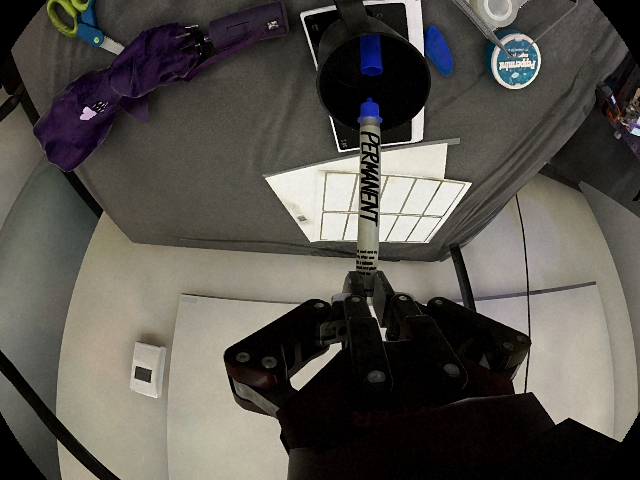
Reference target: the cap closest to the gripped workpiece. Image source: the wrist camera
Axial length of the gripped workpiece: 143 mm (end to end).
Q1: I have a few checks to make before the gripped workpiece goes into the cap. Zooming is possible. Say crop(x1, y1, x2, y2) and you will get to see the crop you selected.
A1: crop(290, 30, 450, 190)
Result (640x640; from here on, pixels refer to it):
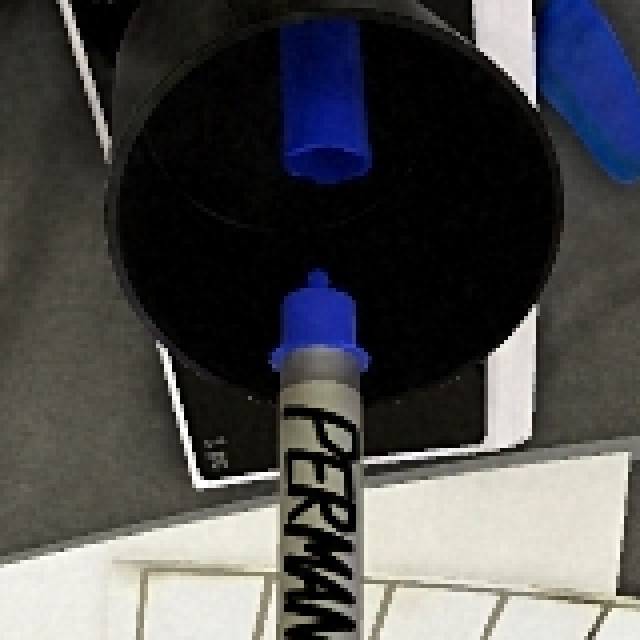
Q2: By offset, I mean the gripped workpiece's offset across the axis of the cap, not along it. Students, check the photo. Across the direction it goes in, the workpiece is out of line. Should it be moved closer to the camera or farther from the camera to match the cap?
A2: Farther
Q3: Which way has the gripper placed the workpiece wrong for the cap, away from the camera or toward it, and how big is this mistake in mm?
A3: Toward the camera, 10.1 mm.
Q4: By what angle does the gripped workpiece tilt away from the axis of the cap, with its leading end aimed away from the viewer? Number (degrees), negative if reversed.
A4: 10
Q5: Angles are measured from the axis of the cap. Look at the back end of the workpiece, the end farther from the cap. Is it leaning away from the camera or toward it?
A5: Toward it
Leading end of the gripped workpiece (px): [317, 269]
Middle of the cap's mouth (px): [326, 164]
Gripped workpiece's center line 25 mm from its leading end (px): [319, 387]
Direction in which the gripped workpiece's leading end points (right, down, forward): [0.04, -1.00, -0.04]
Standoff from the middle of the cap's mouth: 28.2 mm
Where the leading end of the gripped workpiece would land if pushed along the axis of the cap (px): [313, 141]
